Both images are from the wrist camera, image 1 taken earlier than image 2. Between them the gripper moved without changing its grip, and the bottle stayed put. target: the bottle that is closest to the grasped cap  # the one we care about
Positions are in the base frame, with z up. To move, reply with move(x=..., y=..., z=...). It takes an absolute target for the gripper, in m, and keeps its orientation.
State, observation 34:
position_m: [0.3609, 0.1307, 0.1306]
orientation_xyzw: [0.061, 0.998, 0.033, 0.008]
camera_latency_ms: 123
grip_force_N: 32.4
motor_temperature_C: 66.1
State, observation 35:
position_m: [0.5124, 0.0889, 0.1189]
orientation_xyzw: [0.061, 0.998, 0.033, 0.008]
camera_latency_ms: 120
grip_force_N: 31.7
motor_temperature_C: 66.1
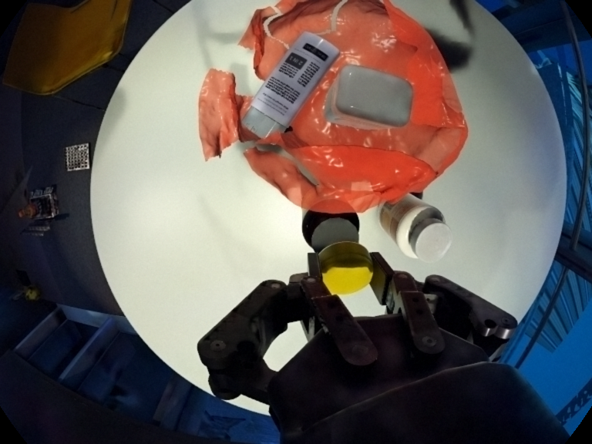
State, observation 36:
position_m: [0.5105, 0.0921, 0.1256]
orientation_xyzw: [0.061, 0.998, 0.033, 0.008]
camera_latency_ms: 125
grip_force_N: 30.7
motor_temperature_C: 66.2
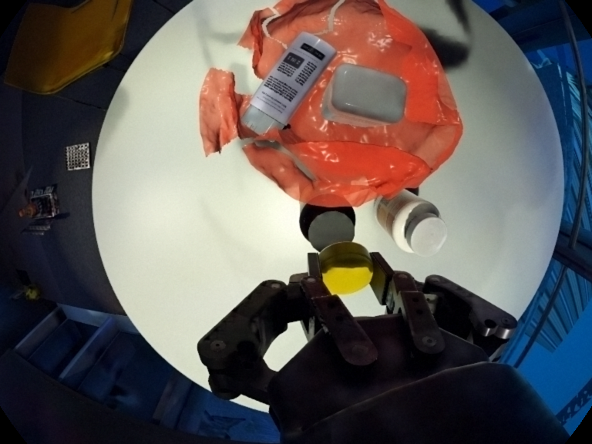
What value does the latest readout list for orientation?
[0.061, 0.998, 0.033, 0.008]
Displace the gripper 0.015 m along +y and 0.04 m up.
move(x=0.5105, y=0.1071, z=0.1656)
